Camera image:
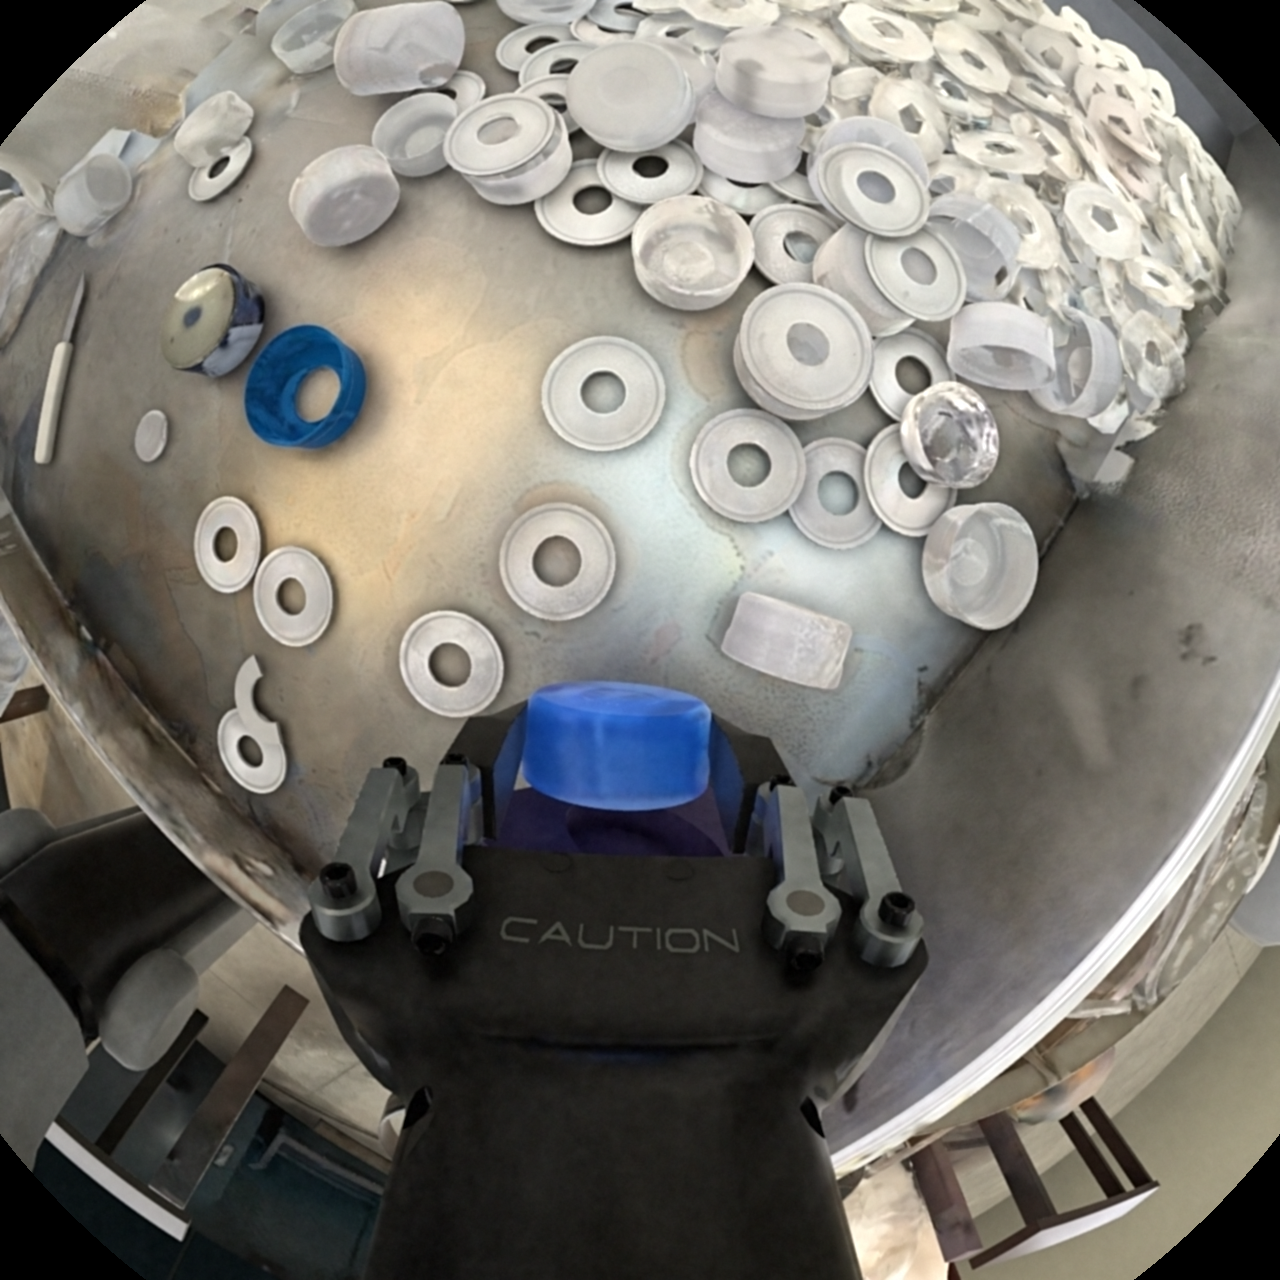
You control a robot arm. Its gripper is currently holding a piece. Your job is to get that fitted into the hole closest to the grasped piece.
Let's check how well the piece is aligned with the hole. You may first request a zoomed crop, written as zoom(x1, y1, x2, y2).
zoom(190, 540, 770, 1120)
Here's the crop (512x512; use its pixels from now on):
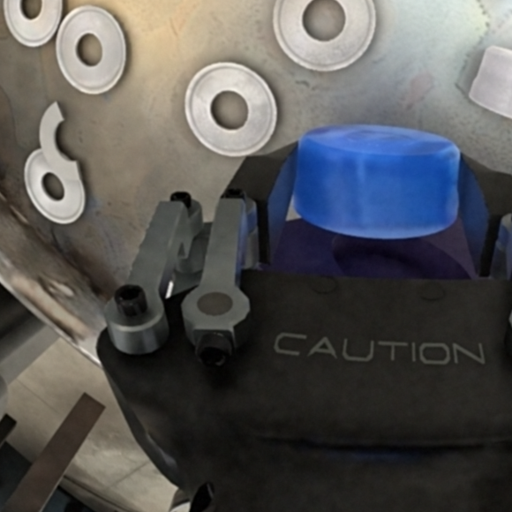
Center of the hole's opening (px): (405, 266)
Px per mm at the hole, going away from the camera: 1.2
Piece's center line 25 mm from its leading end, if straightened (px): (399, 144)
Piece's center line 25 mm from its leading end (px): (379, 138)
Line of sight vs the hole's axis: 62 degrees
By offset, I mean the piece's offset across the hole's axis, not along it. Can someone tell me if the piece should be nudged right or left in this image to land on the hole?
It should be nudged right.
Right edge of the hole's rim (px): (475, 293)
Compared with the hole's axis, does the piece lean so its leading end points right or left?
Right
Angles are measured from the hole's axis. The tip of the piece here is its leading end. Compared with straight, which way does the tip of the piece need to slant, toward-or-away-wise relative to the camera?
Away from the camera
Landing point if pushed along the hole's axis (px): (353, 260)
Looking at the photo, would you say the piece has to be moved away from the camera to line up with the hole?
Yes
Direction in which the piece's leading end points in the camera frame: [-0.08, 0.99, 0.09]
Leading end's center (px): (374, 207)
